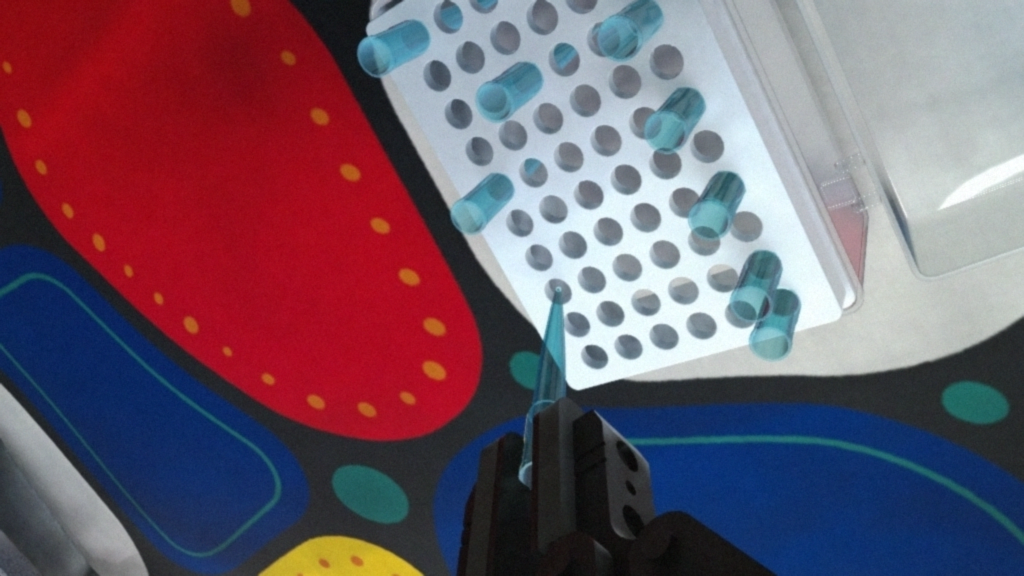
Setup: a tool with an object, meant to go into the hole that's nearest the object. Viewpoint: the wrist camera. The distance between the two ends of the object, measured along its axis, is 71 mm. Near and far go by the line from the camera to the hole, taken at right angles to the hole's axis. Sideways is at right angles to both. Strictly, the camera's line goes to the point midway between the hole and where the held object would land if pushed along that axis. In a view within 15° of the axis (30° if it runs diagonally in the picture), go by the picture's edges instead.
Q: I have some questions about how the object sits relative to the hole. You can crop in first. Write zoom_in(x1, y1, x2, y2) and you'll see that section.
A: zoom_in(480, 260, 590, 370)
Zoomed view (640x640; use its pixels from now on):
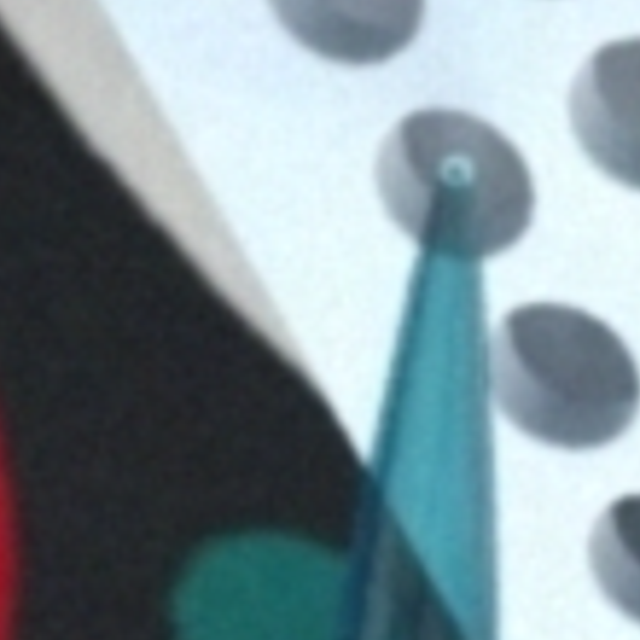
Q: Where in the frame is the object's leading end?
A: [456, 171]
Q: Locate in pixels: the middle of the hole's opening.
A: [451, 183]
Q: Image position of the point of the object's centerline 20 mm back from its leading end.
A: [435, 417]
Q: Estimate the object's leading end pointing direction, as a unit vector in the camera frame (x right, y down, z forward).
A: [0.09, -0.51, 0.86]
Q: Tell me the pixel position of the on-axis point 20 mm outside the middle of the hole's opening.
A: [291, 407]
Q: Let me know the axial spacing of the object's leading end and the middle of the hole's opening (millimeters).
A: 1.3
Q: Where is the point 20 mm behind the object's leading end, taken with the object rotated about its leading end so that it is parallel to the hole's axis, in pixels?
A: [295, 396]
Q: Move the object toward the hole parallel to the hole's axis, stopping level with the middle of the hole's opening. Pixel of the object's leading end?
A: [466, 158]
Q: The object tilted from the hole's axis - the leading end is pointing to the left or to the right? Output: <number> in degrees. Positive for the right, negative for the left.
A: -15
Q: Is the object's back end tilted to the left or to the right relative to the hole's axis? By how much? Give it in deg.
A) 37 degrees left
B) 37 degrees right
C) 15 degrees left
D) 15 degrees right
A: D
